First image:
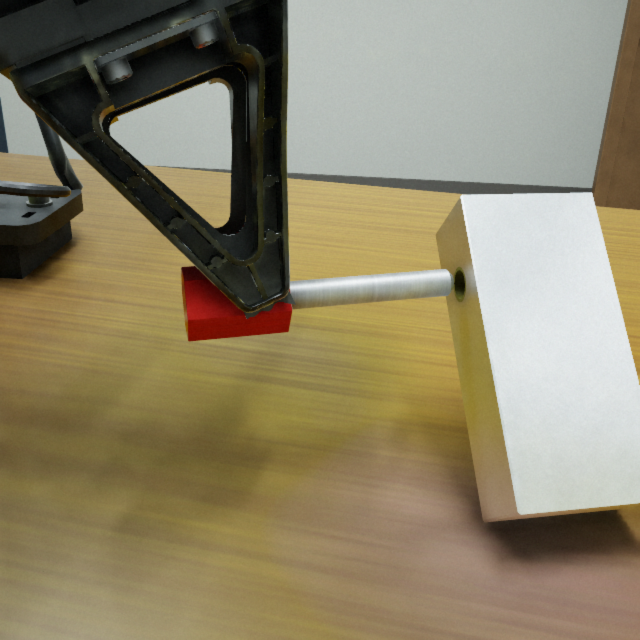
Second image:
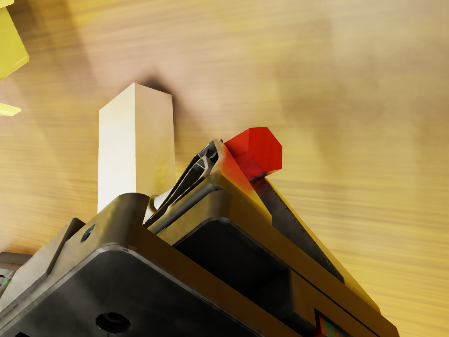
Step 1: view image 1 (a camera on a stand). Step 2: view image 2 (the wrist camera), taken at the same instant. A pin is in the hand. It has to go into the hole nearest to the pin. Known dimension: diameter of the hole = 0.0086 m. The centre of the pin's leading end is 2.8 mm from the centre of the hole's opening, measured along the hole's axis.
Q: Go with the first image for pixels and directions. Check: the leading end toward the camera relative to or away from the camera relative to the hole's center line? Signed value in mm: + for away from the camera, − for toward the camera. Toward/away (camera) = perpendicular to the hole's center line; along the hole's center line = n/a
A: 0.0
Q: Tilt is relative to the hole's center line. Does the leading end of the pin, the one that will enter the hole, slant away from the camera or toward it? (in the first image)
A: away
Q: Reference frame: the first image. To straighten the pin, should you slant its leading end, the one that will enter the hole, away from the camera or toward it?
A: toward
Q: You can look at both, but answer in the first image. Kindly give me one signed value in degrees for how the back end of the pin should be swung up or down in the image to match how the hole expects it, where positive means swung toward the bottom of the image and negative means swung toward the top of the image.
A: -2°
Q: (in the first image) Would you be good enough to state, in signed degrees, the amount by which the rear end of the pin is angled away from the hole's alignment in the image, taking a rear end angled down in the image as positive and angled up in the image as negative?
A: +2°
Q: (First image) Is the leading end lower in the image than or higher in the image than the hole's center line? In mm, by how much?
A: 0.8 mm higher
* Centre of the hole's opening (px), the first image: (459, 284)
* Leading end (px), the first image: (450, 282)
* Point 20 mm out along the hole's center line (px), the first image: (394, 287)
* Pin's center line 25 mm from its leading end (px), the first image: (370, 288)
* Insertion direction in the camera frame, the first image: [0.98, -0.05, 0.17]
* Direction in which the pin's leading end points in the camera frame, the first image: [0.97, -0.09, 0.22]
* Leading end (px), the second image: (159, 204)
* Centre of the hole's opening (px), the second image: (156, 204)
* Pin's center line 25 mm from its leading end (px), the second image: (187, 190)
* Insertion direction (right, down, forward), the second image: [-0.67, 0.28, 0.69]
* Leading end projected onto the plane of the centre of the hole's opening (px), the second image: (156, 206)
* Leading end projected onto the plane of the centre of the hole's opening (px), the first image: (459, 281)
